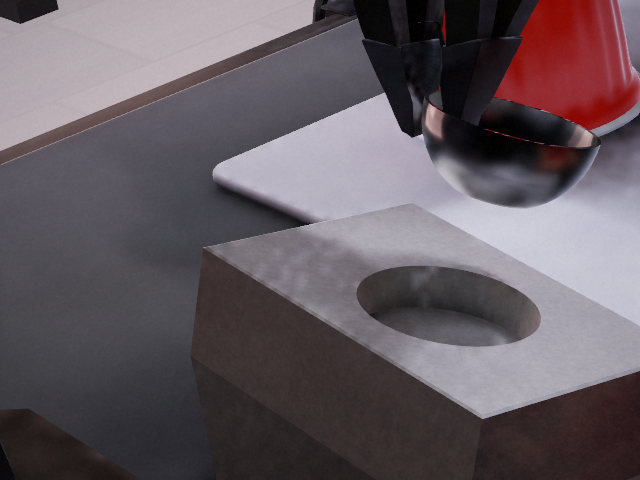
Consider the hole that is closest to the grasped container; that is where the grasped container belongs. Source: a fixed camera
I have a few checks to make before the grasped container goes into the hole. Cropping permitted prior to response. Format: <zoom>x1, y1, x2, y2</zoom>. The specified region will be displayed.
<zoom>260, 30, 640, 410</zoom>
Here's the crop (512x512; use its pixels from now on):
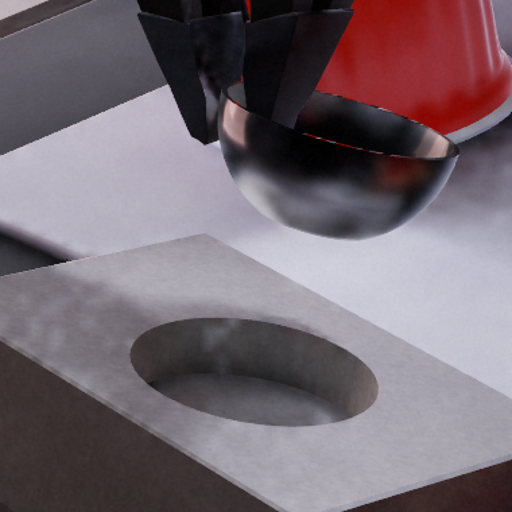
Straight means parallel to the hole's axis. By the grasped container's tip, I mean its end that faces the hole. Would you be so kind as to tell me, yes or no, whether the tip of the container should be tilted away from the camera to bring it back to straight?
Yes
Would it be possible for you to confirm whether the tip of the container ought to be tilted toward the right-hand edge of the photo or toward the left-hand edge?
It ought to be tilted toward the right-hand edge.
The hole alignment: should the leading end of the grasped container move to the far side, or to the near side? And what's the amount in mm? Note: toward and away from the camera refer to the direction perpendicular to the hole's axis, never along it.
Near side, 15 mm
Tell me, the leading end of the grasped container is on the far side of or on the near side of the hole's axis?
Far side
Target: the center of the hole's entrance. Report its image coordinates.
[254, 370]
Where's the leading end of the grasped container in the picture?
[312, 220]
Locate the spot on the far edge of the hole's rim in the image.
[263, 321]
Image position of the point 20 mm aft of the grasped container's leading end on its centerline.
[337, 130]
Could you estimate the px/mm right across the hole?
4.8
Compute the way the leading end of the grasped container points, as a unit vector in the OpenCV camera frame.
[-0.24, 0.93, 0.26]
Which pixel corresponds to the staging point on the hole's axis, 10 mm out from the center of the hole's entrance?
[261, 326]
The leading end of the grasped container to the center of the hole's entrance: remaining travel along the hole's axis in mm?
29 mm
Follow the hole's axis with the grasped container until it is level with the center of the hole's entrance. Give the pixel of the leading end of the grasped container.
[290, 348]
